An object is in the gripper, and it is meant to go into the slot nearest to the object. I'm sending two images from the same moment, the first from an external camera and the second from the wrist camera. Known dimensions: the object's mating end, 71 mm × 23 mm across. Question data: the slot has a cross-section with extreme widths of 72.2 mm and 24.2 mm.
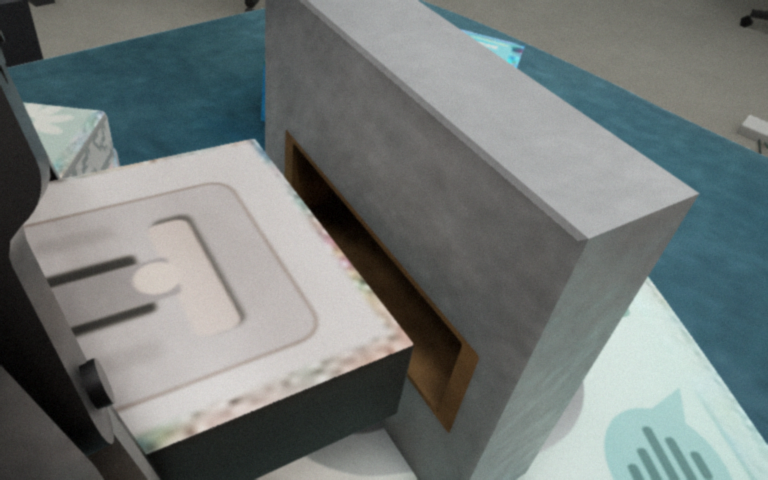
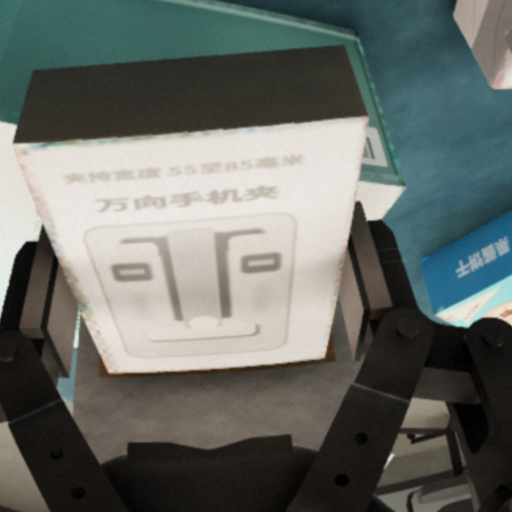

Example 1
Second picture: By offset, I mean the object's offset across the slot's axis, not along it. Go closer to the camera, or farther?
Farther.

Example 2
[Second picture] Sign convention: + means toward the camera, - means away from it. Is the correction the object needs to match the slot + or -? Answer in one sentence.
The correction is -.

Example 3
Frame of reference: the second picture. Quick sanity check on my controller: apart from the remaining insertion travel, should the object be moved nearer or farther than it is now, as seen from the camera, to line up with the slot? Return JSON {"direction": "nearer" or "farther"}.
{"direction": "farther"}
